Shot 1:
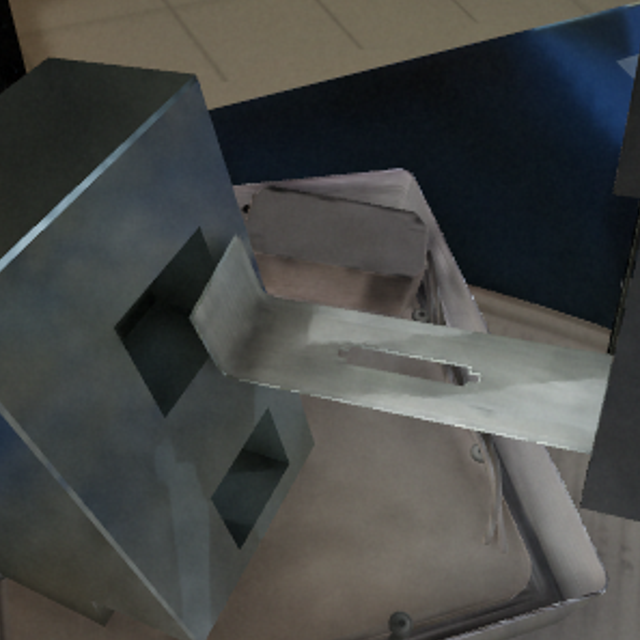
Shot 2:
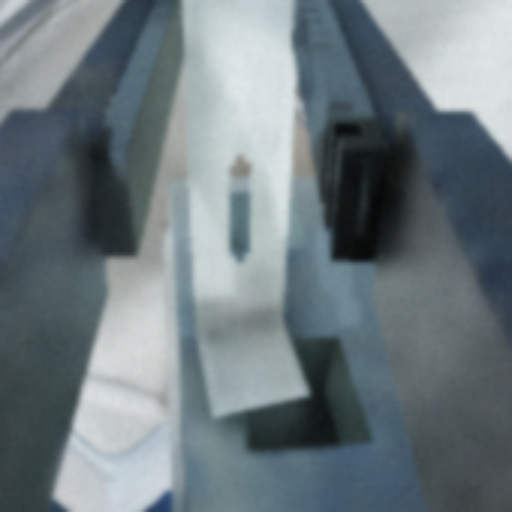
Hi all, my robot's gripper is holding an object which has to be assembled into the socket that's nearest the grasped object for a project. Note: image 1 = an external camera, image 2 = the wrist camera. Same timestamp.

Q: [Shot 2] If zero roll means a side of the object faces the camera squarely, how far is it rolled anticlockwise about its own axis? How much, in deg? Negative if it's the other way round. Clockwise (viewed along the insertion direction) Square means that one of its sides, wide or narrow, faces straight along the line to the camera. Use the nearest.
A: 16

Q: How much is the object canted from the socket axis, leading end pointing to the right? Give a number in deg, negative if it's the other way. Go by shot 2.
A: 5

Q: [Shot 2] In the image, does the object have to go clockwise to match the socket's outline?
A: Yes.

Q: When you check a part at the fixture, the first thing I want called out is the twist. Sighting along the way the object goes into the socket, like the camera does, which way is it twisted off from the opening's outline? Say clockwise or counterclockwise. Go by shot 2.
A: counterclockwise

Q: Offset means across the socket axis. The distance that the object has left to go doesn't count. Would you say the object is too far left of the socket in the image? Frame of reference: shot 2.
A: Yes

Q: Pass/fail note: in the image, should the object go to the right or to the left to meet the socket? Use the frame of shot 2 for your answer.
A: To the right

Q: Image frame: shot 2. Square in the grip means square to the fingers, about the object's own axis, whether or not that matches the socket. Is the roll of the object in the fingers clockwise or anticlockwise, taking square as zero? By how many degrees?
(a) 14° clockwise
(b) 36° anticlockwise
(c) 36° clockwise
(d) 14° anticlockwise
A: d
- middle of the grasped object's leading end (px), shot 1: [228, 306]
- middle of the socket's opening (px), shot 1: [182, 323]
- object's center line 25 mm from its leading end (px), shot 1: [358, 329]
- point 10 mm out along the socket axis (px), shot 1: [231, 336]
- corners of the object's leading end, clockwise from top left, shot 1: [235, 233], [261, 297], [222, 376], [188, 317]
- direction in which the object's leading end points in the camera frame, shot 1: [-0.94, -0.18, 0.29]
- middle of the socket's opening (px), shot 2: [296, 388]
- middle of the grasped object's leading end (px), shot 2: [250, 364]
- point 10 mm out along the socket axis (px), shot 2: [304, 355]
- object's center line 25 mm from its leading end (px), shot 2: [251, 273]
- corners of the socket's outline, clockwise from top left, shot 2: [230, 342], [338, 336], [374, 443], [245, 453]
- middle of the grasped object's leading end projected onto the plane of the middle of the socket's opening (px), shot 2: [248, 372]
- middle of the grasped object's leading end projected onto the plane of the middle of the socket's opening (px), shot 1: [216, 303]

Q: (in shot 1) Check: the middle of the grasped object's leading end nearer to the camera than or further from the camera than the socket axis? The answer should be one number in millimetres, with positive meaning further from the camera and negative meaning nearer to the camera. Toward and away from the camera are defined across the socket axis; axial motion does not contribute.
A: 8.7

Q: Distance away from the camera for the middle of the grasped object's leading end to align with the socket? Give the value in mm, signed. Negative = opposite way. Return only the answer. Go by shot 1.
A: -8.7
